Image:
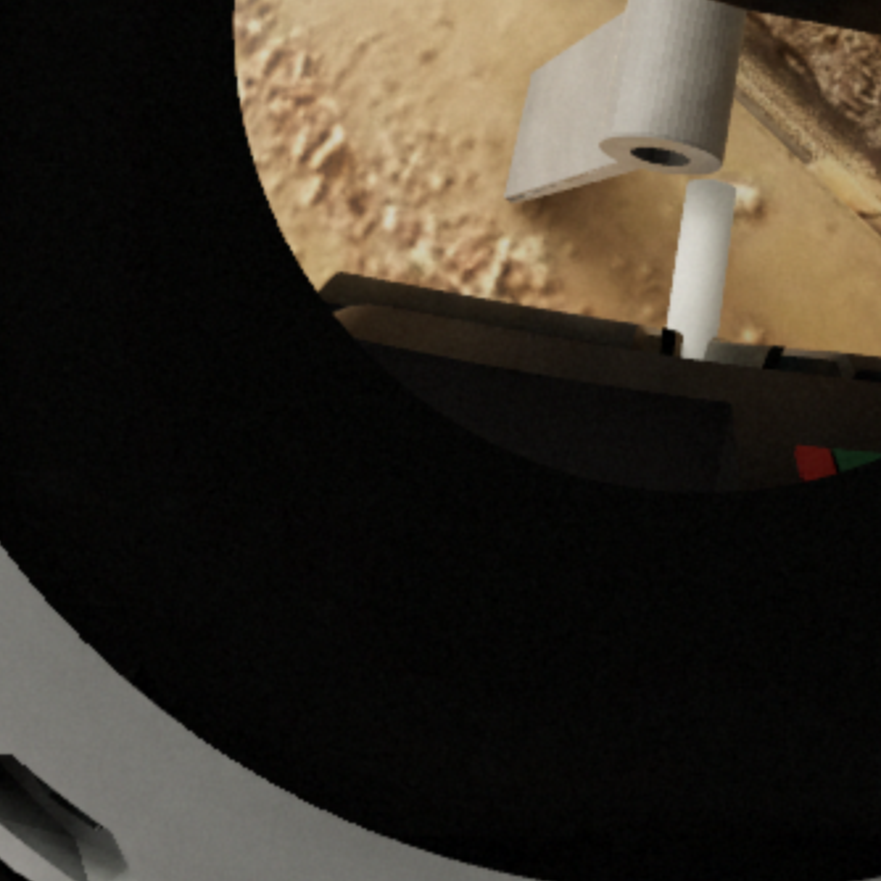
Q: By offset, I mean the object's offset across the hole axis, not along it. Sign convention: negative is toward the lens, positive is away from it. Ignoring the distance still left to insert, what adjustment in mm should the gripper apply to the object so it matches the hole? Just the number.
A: -3.8
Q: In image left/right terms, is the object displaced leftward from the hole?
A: No
